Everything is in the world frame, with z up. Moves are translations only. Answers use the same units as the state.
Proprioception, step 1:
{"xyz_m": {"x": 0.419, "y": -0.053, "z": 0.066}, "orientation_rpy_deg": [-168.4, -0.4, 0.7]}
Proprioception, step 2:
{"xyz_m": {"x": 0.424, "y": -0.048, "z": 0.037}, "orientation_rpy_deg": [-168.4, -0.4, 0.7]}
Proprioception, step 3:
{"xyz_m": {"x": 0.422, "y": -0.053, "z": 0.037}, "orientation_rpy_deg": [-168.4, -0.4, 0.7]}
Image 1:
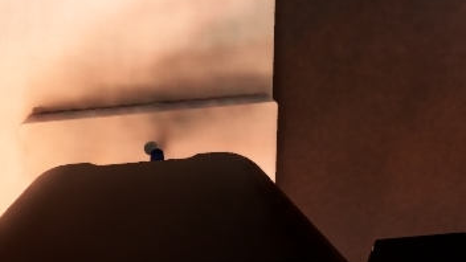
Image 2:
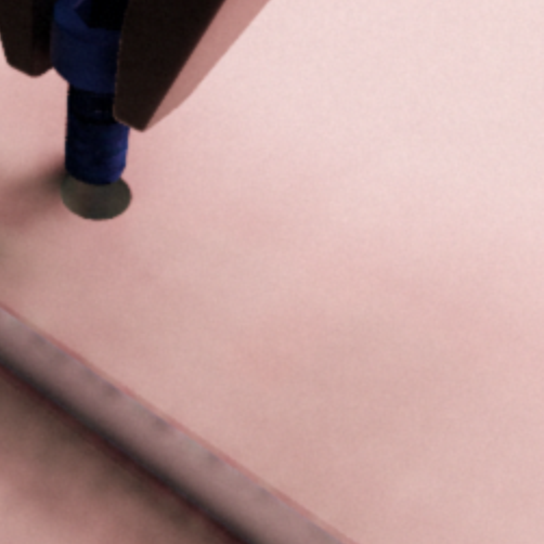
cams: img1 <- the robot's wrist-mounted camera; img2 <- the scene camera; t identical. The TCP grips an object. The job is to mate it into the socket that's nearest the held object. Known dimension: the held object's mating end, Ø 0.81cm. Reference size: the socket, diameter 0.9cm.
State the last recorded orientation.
[-168.4, -0.4, 0.7]
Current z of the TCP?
0.037 m
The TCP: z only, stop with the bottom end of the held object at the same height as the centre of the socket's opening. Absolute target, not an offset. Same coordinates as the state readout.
{"x": 0.422, "y": -0.053, "z": 0.037}
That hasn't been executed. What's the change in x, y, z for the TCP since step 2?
{"x": -0.002, "y": -0.005, "z": 0.000}
